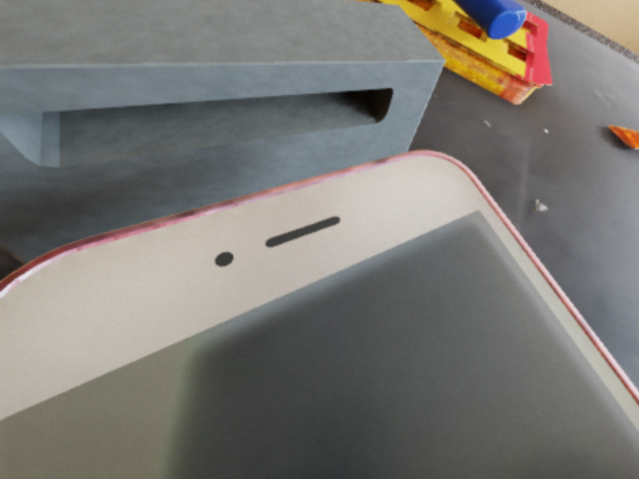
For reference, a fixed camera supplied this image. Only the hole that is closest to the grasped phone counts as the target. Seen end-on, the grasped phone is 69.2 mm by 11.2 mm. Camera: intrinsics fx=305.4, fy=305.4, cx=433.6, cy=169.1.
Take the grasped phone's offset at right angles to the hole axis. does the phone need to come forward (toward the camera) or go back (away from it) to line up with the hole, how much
back, 7 mm

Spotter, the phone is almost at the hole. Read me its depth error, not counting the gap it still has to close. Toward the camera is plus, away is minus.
+7 mm

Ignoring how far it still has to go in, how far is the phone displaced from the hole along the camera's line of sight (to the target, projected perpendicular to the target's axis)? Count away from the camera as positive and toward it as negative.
-7 mm

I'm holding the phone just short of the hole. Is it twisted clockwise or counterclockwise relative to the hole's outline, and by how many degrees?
Counterclockwise, 4 degrees.
